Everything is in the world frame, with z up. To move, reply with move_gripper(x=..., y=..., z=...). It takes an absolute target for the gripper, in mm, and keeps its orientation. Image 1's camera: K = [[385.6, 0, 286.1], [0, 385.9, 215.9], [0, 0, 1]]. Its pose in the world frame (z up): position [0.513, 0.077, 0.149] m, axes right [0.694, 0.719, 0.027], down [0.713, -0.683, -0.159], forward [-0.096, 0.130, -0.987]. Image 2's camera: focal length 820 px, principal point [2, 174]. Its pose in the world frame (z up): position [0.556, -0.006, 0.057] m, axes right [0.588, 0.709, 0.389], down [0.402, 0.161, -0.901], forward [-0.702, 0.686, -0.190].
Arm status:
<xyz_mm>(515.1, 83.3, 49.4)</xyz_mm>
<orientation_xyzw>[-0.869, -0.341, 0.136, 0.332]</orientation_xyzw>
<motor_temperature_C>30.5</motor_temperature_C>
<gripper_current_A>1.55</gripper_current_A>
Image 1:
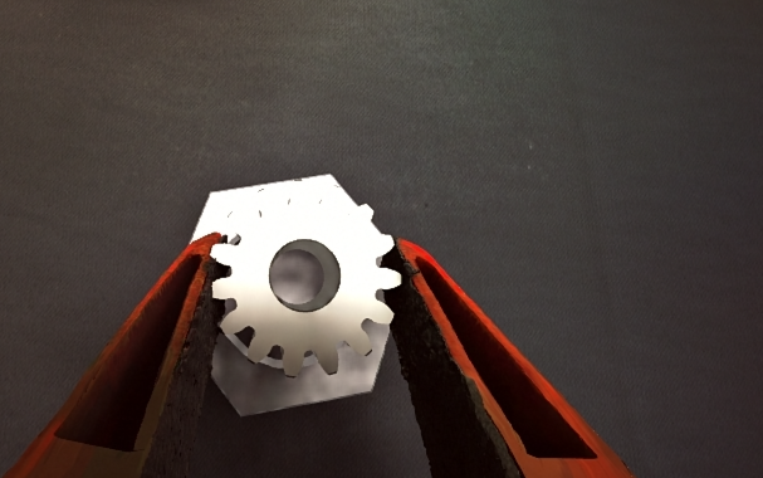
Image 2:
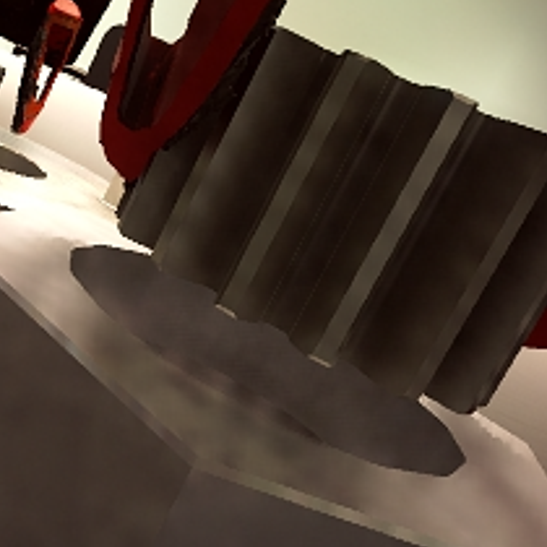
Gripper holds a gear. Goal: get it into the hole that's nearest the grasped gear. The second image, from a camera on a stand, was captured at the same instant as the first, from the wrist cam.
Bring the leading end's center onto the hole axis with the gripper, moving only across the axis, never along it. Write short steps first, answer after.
Now at (515.1, 83.3, 49.4)
Move by (0.9, -4.1, 0.0)
x: 515.1 + 0.9 = 516.0
y: 83.3 - 4.1 = 79.2
z: 49.4 + 0.0 = 49.4
Final answer: move_gripper(x=516.0, y=79.2, z=49.4)
